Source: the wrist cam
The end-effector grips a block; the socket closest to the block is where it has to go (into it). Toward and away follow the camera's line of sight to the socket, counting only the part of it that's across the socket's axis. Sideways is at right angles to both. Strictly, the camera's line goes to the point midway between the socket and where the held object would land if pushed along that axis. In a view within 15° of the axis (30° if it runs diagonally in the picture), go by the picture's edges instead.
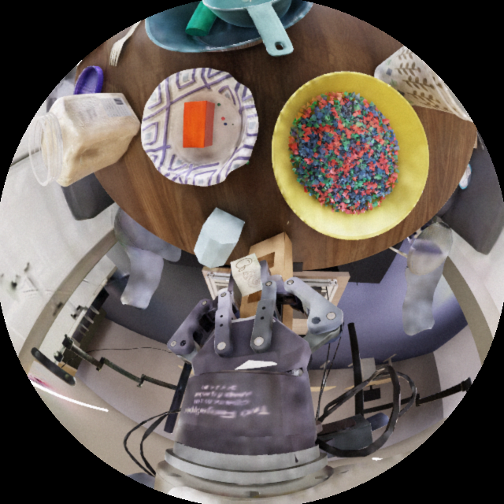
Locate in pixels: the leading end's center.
(253, 284)
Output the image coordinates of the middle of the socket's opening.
(260, 290)
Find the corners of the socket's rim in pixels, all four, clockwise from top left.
(251, 283), (272, 276), (270, 297), (246, 303)
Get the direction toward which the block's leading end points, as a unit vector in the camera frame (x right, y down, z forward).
[0.32, 0.83, 0.46]
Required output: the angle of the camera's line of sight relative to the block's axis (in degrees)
53°
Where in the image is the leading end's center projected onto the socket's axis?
(254, 284)
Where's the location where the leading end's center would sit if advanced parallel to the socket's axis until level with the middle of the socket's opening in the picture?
(258, 290)
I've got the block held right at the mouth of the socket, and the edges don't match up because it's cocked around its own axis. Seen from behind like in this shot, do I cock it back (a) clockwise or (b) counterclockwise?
a
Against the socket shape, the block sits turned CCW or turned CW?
CCW
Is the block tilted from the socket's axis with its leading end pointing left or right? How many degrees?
Left, 15°
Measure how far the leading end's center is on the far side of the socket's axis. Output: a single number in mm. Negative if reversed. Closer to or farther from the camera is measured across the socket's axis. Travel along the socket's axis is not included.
1.9
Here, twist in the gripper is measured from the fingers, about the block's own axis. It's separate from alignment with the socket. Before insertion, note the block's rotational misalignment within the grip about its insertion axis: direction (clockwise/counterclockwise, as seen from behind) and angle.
Counterclockwise, 11°
